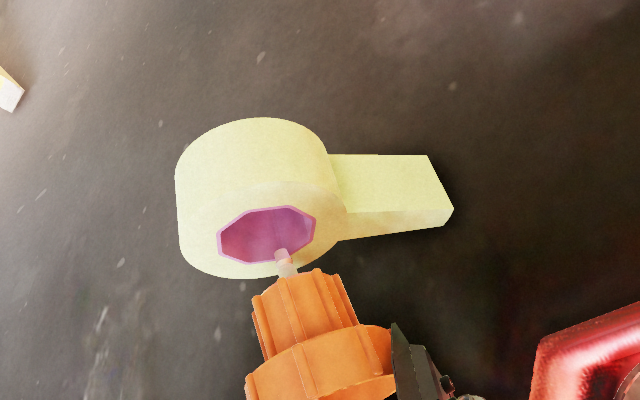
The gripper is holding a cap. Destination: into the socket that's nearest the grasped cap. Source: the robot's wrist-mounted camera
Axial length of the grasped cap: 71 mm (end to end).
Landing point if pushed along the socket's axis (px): (278,243)
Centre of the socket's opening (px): (267,237)
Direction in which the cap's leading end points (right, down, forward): [-0.34, -0.77, 0.54]
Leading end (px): (280,252)
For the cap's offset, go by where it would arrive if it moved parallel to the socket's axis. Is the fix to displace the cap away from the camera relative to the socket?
No
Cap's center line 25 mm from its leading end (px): (297,300)
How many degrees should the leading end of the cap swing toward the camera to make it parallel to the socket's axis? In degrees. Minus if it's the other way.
-2
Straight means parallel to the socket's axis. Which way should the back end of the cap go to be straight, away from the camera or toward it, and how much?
Toward the camera, 2 degrees.
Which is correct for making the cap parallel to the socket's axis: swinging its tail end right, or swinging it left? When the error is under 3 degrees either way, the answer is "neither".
Left
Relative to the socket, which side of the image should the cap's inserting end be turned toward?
Right
